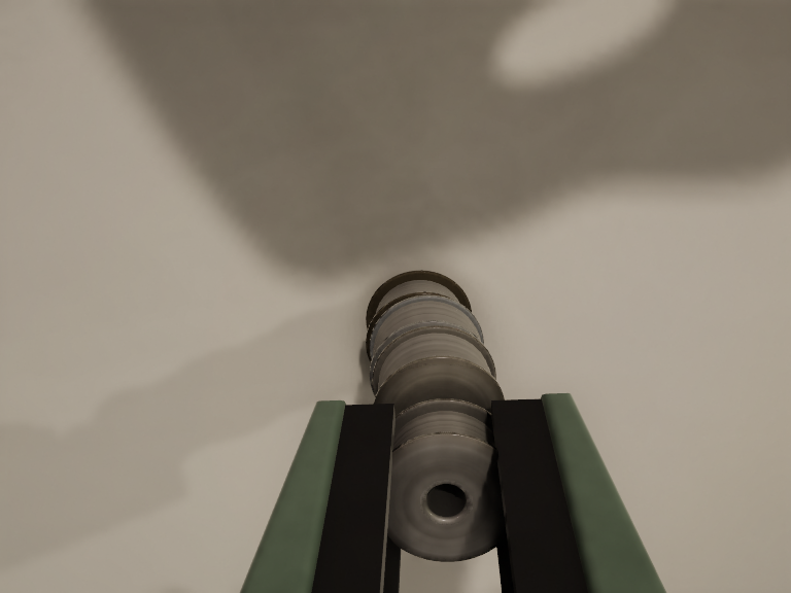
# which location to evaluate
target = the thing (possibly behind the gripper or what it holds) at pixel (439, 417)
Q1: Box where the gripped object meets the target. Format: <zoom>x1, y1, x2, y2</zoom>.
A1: <zoom>350, 313, 630, 593</zoom>
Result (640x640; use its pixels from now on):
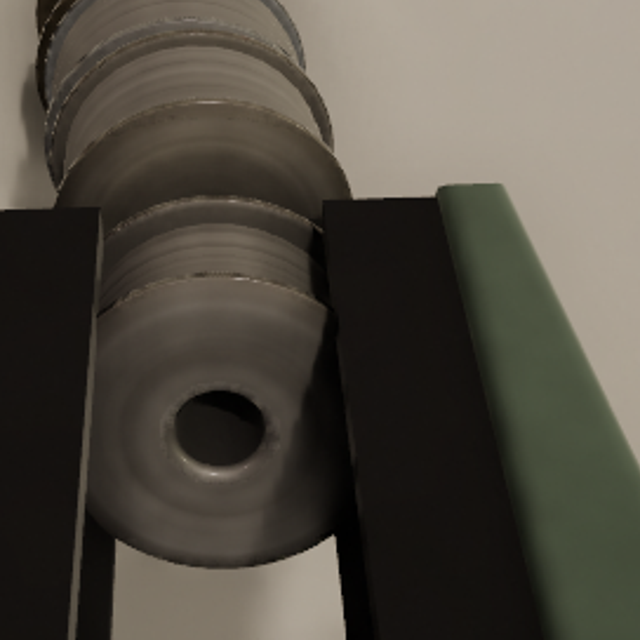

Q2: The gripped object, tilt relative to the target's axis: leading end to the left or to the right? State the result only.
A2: right

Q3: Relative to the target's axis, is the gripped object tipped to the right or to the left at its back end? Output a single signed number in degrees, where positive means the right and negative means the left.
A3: -3.7

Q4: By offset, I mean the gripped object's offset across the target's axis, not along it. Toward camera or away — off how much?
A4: 3.9 mm away from the camera.

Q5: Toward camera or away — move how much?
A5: 3.9 mm toward the camera.

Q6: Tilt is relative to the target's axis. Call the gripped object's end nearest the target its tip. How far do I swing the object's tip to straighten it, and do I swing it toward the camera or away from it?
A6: 7.0°, toward the camera

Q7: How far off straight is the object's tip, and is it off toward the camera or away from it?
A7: 7.0°, away from the camera
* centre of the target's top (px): (204, 237)
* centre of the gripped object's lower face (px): (216, 331)
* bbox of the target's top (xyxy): [52, 106, 357, 359]
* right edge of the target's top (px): (357, 216)
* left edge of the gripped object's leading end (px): (61, 347)
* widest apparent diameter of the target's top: 306 px
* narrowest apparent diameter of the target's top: 251 px
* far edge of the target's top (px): (221, 358)
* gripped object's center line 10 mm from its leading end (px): (219, 416)
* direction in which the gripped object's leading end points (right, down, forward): [0.05, -0.34, 0.94]
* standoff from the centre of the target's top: 5.7 mm
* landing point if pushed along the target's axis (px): (209, 281)
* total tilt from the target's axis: 7.9°
